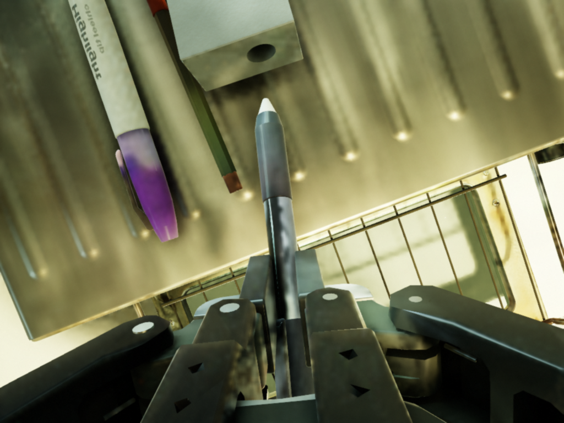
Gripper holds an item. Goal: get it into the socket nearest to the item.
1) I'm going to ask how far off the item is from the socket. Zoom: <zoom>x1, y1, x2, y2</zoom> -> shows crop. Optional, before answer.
<zoom>140, 0, 350, 210</zoom>
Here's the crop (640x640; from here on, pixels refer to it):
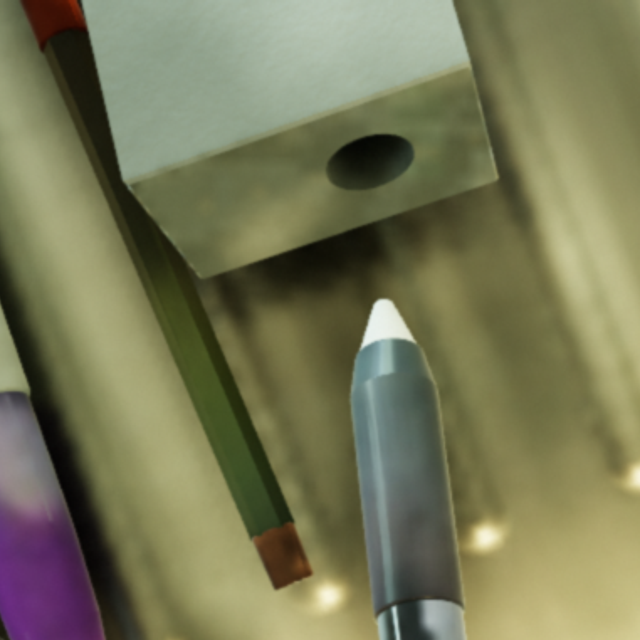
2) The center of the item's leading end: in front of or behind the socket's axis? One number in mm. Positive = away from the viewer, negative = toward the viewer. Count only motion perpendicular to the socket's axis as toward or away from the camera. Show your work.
Leading end at [383, 303], socket at [370, 163]
Gap along the axis ≈ 19.7 mm
Pushed straight in, it lands at [347, 171]
Its miss has a component of 2.0 px away from the viewer
Scale that way ≈ 4.27 px/mm
Offset = 2.0 / 4.27 = 0.5 mm
So: +0.5
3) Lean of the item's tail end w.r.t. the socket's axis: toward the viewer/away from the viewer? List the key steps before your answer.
If it were straight, the item would be seen about 63° from end-on
It's seen about 55° from end-on
Its tail end leans 63 - 55 = 8° toward the viewer, so its leading end points away from the viewer
So: toward
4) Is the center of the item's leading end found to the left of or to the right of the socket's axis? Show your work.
Leading end at [383, 303], socket at [370, 163]
Gap along the axis ≈ 19.7 mm
Pushed straight in, it lands at [347, 171]
Its miss has a component of 24.0 px to the left
Scale that way ≈ 7.51 px/mm
Offset = 24.0 / 7.51 = 3.2 mm
So: left
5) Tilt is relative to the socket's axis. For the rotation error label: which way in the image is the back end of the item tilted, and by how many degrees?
Left, 7°
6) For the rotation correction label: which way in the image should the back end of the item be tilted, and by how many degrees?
Right, 7°
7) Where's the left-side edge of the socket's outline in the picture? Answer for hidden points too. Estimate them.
[326, 175]
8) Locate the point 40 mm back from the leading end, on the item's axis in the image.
[416, 585]
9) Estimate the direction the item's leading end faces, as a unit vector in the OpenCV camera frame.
[-0.11, -0.93, 0.34]
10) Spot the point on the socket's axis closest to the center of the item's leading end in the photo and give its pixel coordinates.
[406, 295]
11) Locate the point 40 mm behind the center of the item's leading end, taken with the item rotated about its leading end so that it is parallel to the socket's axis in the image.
[460, 591]
